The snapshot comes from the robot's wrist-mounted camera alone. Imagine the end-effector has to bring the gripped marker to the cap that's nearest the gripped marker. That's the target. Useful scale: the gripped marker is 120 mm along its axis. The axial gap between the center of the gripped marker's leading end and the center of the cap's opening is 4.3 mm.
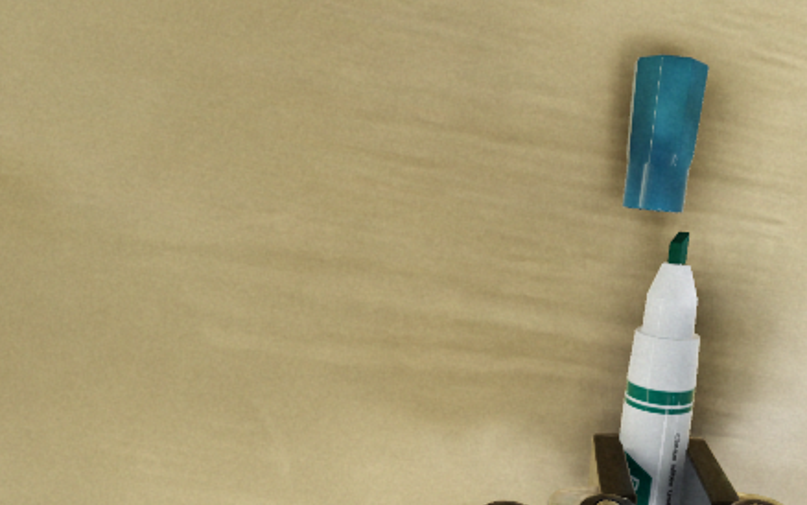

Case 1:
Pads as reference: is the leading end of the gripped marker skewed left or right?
Right

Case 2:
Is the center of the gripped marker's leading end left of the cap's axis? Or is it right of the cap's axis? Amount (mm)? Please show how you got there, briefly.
Leading end at (682, 231), cap at (652, 210)
Gap along the axis ≈ 4.3 mm
Pushed straight in, it lands at (684, 213)
Its miss has a component of 32.6 px right
Scale that way ≈ 4.23 px/mm
Offset = 32.6 / 4.23 = 7.7 mm
So: Right, 7.7 mm

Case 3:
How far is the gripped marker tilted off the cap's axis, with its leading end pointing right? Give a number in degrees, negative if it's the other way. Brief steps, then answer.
Leading end at (682, 231)
50 mm back along its center line: (656, 429)
If it were straight, that would be at (654, 430)
The difference has a component of 2.0 px right
At about 3.95 px/mm, that's 2.0 / 3.95 = 0.5 mm
Its tail end leans asin(0.5 / 50) = 1° that way, so its leading end points left
So: -1

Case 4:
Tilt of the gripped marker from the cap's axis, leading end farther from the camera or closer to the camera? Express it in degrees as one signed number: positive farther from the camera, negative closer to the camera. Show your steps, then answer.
If it were straight, the gripped marker would be seen about 91° from end-on
It's seen about 92° from end-on
Its tail end leans 92 - 91 = 1° farther from the camera, so its leading end points closer to the camera
So: -1

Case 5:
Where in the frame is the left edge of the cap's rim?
(625, 207)

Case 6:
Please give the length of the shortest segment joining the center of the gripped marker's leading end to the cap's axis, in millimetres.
8.1 mm
